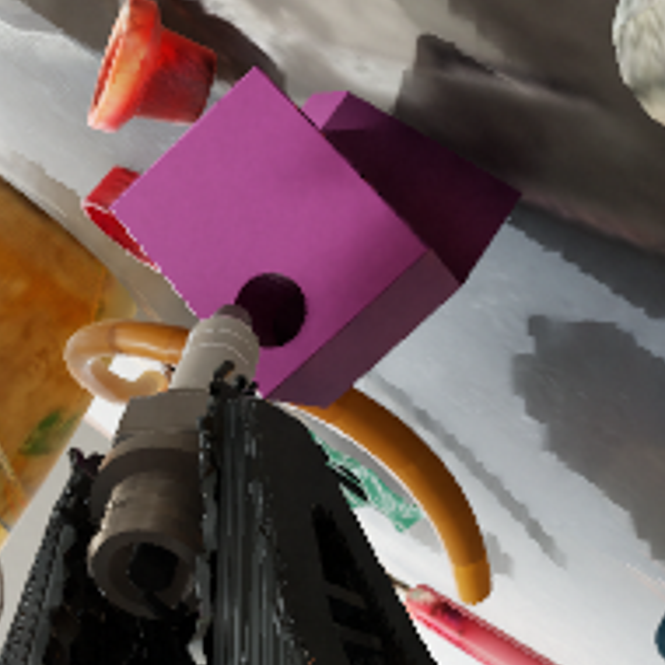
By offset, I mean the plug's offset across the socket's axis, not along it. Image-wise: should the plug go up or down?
Up
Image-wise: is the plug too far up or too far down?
Too far down
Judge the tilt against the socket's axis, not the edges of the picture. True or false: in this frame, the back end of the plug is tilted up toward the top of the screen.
False
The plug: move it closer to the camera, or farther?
Closer
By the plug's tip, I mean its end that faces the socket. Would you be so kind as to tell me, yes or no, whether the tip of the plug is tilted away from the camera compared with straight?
Yes
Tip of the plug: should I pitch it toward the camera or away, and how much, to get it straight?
Toward, 22°
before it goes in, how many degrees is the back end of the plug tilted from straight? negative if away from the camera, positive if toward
+22°
